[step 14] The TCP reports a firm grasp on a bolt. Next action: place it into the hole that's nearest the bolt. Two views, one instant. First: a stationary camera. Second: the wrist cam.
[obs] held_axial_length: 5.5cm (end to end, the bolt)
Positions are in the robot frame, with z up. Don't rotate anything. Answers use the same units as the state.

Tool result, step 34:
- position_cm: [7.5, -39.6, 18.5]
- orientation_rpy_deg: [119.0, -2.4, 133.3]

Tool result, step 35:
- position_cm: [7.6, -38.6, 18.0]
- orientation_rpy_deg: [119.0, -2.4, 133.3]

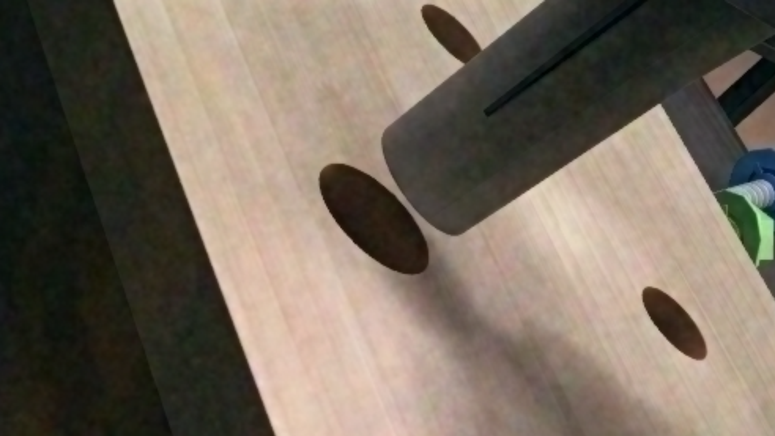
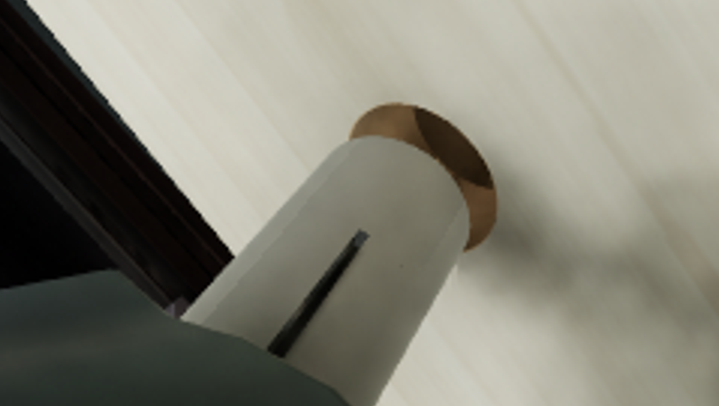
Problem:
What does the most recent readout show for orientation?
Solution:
[119.0, -2.4, 133.3]

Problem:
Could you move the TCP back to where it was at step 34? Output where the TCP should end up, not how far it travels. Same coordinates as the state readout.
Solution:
[7.5, -39.6, 18.5]
